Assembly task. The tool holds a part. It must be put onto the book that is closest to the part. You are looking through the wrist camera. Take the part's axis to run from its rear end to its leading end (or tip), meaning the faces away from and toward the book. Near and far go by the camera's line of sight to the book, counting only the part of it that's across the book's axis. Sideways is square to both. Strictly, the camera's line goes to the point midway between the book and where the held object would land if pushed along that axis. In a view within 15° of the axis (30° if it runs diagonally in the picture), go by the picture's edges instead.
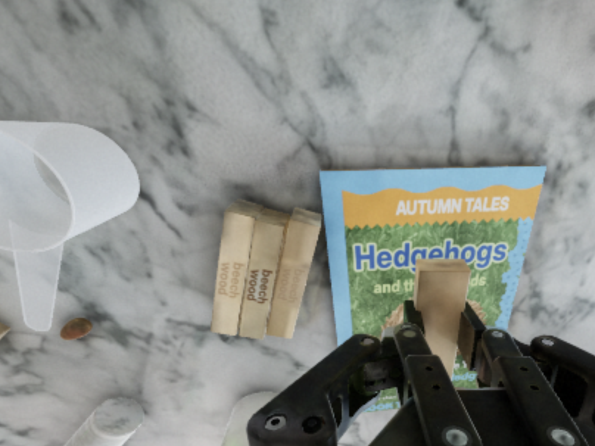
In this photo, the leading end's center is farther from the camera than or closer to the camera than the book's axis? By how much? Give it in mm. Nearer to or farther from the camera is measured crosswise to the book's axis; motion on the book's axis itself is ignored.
22 mm closer
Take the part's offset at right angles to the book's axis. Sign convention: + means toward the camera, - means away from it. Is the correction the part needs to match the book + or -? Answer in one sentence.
The correction is -.
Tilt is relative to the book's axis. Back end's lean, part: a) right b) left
b
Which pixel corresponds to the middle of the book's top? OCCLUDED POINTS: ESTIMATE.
(427, 313)
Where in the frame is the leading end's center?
(432, 318)
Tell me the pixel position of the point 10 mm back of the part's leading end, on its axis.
(435, 328)
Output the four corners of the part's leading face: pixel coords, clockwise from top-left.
(416, 257), (464, 258), (446, 367), (407, 367)
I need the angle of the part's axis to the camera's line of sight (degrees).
35.4
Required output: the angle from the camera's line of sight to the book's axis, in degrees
37.7
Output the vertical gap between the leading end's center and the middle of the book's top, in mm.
35
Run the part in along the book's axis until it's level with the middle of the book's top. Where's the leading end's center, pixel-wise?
(418, 289)
